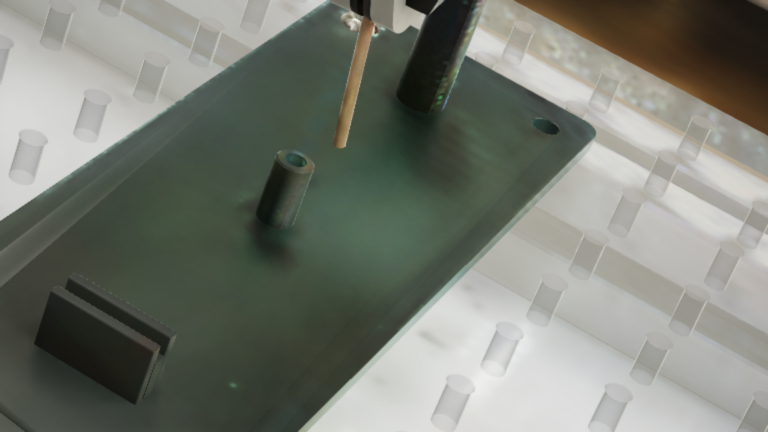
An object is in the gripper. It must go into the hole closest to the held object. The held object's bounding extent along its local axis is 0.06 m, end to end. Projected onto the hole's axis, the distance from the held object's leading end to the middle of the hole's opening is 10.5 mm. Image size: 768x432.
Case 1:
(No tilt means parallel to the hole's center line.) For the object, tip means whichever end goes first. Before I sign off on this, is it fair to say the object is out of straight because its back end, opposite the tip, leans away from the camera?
Yes
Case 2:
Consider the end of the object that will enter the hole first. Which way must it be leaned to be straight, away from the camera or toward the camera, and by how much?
Away from the camera, 3.1°
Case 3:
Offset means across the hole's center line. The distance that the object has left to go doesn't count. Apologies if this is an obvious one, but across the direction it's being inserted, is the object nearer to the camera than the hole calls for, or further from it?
nearer
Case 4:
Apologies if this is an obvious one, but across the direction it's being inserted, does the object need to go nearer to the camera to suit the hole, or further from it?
further
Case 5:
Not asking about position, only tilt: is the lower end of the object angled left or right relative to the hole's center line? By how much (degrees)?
6.6 degrees right
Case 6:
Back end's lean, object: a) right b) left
b
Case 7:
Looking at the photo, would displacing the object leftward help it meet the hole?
Yes
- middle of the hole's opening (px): (295, 160)
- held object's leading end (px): (338, 145)
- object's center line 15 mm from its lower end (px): (355, 76)
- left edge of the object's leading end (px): (332, 143)
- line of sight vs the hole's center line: 59.6 degrees
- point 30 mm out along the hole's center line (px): (343, 32)
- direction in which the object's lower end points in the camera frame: [-0.22, 0.86, 0.47]
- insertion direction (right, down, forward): [-0.32, 0.80, 0.51]
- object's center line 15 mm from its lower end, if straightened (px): (363, 80)
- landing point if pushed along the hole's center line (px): (322, 189)
